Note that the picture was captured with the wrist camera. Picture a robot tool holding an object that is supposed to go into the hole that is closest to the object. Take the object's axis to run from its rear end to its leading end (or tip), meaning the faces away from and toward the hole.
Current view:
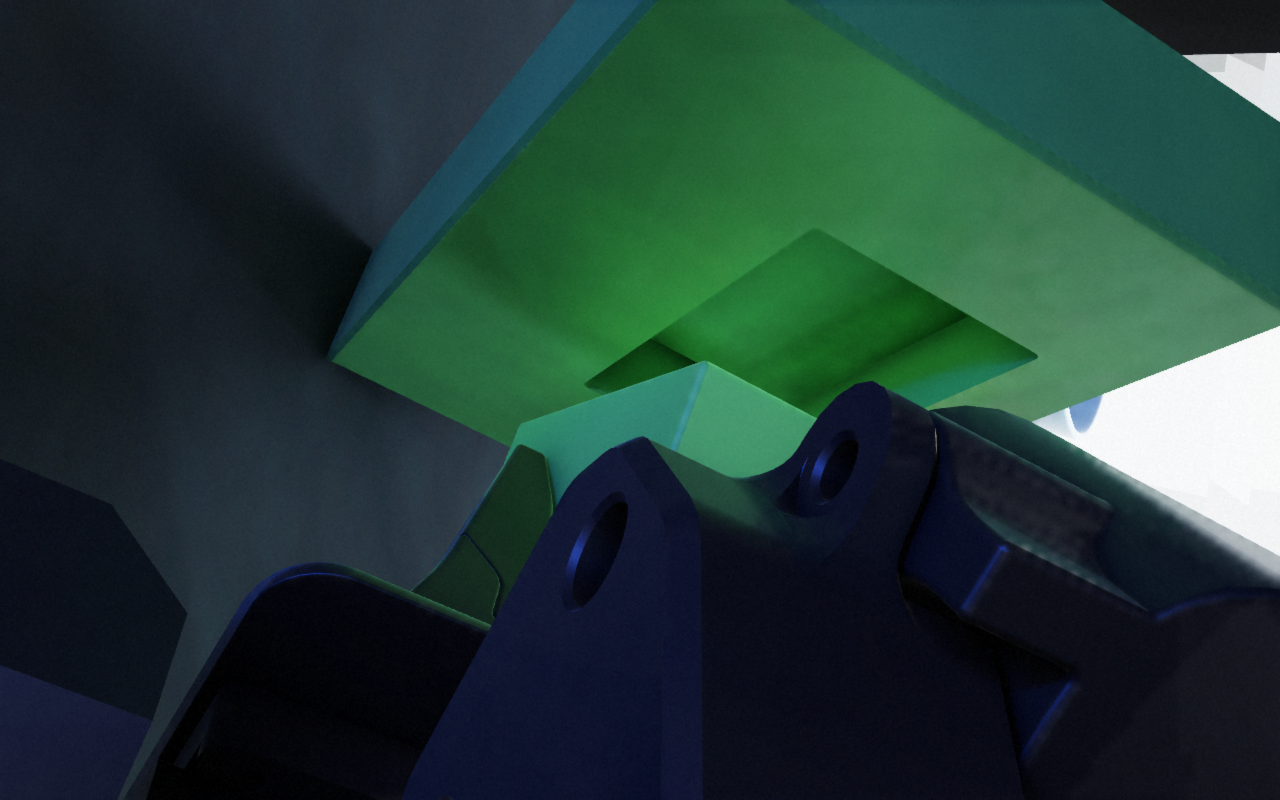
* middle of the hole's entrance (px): [786, 372]
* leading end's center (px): [691, 440]
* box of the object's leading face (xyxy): [519, 357, 907, 500]
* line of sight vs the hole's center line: 62 degrees
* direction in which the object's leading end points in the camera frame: [0.34, -0.90, 0.29]
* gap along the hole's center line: 16 mm
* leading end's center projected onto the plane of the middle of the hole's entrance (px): [722, 339]
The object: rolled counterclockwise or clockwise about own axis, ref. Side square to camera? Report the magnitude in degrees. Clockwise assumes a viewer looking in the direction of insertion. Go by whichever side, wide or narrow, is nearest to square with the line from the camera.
22 degrees clockwise
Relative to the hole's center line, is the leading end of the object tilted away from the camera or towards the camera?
towards
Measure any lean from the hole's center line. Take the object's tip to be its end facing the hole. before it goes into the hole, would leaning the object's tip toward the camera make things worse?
yes
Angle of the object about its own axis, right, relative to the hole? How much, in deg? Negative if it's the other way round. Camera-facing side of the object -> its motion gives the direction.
1
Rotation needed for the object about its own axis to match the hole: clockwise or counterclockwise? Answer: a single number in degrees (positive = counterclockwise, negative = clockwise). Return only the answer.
1
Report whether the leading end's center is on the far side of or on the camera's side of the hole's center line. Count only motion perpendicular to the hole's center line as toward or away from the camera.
camera's side
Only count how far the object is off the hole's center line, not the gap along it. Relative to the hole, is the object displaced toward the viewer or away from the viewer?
Toward the viewer
